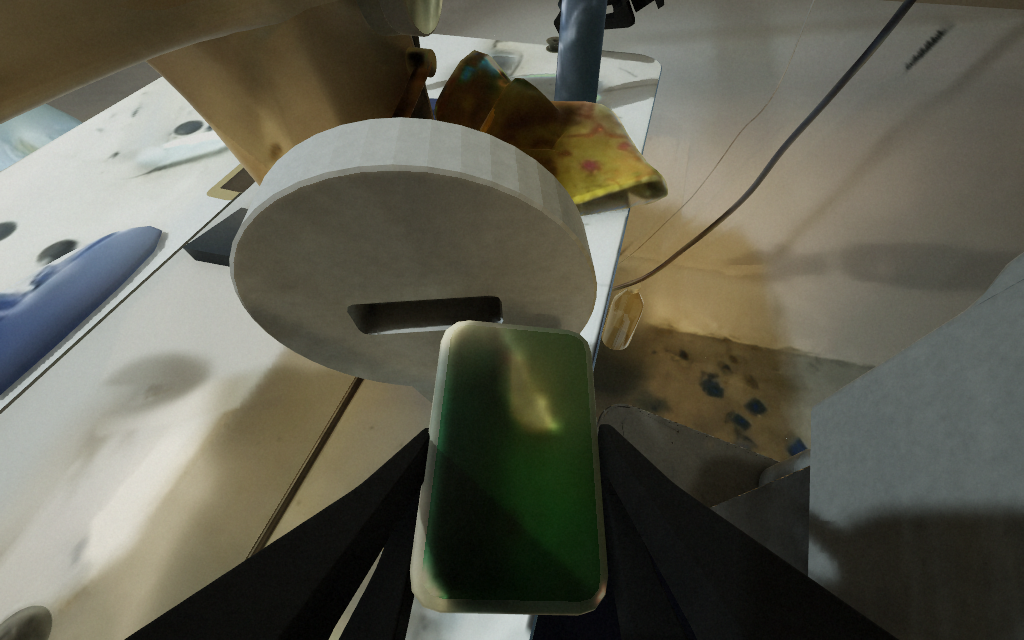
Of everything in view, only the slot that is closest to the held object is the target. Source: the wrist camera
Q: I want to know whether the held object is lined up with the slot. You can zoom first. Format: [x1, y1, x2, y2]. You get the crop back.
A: [170, 30, 780, 640]
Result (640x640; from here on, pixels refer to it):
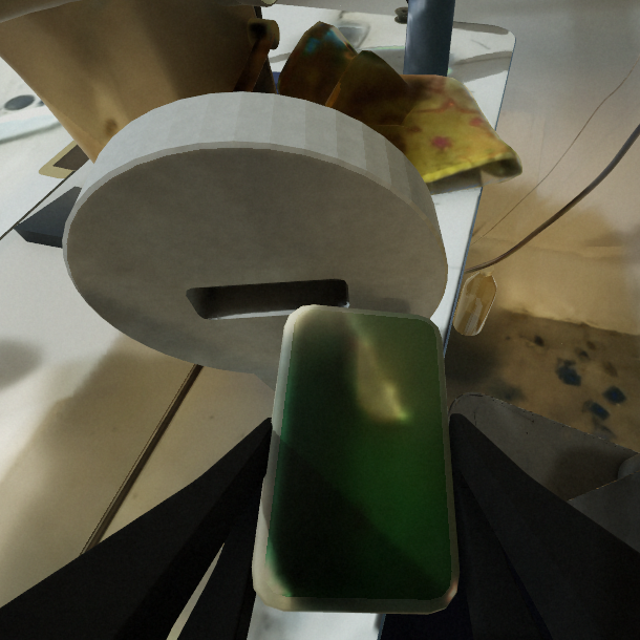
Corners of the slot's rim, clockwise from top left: [181, 288], [347, 278], [350, 310], [201, 320]
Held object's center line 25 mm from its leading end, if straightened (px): [369, 391]
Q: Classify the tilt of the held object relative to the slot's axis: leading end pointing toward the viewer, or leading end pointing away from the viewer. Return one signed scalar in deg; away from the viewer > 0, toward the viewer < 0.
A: -5
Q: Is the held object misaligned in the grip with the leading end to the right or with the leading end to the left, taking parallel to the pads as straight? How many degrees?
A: 0°
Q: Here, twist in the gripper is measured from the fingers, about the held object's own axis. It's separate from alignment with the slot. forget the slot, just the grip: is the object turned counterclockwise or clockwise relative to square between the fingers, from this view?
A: clockwise
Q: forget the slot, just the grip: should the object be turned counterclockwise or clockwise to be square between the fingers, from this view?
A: counterclockwise
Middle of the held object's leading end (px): [363, 317]
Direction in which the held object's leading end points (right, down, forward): [0.03, -0.87, 0.49]
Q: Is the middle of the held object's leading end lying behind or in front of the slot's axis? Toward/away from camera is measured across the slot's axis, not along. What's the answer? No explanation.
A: In front
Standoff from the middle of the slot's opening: 8.6 mm
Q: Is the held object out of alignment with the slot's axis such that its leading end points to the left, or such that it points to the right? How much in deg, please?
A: 5° right
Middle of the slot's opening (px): [270, 300]
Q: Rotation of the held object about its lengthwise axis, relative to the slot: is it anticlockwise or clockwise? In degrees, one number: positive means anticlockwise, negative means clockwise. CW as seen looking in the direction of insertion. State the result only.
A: -10
